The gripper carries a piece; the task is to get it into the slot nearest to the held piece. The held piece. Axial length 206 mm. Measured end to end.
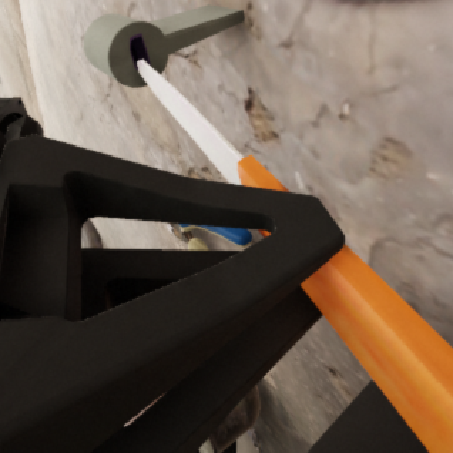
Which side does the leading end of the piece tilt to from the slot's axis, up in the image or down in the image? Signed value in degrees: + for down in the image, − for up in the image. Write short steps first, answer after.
Leading end at (139, 66)
50 mm back along its center line: (176, 109)
If it were straight, that would be at (191, 92)
The difference has a component of 21.2 px down in the image
At about 2.36 px/mm, that's 21.2 / 2.36 = 9.0 mm
Its back end leans asin(9.0 / 50) = 10° that way, so its leading end points up in the image
So: -10
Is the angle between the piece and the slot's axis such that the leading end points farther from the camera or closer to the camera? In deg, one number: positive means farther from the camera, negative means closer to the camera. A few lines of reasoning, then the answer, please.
Leading end at (139, 66)
50 mm back along its center line: (176, 109)
If it were straight, that would be at (191, 92)
The difference has a component of 4.9 px closer to the camera
At about 1.88 px/mm, that's 4.9 / 1.88 = 2.6 mm
Its back end leans asin(2.6 / 50) = 3° that way, so its leading end points farther from the camera
So: 3
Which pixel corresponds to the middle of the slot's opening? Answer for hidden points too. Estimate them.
(140, 55)
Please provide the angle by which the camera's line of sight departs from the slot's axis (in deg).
29
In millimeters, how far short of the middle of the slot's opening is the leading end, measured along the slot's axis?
3.2 mm
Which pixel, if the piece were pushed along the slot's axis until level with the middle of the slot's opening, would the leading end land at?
(136, 65)
